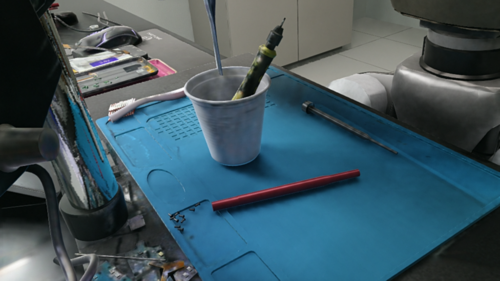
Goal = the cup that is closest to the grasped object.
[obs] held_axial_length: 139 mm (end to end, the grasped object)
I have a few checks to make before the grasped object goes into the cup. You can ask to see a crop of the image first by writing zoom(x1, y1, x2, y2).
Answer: zoom(130, 0, 280, 150)
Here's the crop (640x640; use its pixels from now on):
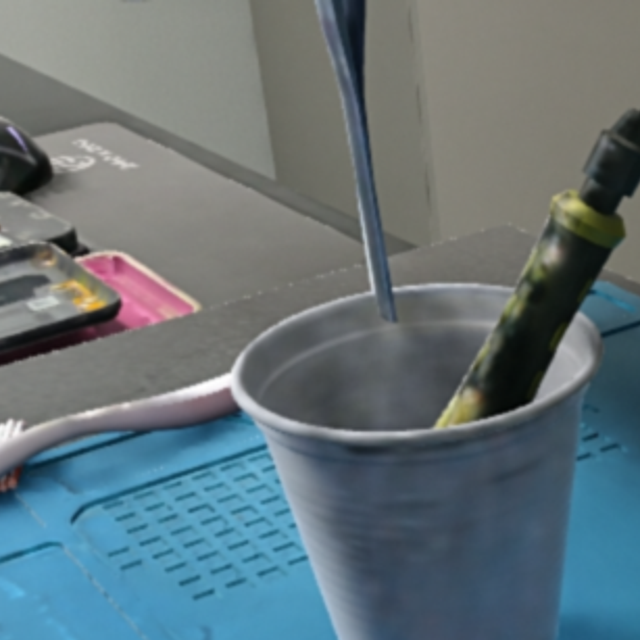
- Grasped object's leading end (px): (386, 317)
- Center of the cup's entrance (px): (417, 352)
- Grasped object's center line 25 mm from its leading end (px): (364, 177)
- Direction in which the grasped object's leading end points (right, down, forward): [0.11, 0.88, 0.47]
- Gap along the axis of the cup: 12 mm
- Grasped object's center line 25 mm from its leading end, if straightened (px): (369, 179)
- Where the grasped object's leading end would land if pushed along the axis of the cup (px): (394, 380)
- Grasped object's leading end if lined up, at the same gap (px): (410, 290)
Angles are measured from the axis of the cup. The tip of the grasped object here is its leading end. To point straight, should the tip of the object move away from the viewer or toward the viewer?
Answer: away
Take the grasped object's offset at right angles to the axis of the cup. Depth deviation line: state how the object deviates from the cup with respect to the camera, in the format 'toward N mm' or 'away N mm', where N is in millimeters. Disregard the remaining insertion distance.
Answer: toward 12 mm
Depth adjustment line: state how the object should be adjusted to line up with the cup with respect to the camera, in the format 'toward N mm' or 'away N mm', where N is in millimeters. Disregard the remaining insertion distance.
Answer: away 12 mm
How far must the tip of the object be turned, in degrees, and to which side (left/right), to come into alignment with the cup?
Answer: 2 degrees, left
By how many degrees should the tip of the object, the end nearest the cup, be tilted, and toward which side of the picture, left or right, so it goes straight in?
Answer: 2° to the left
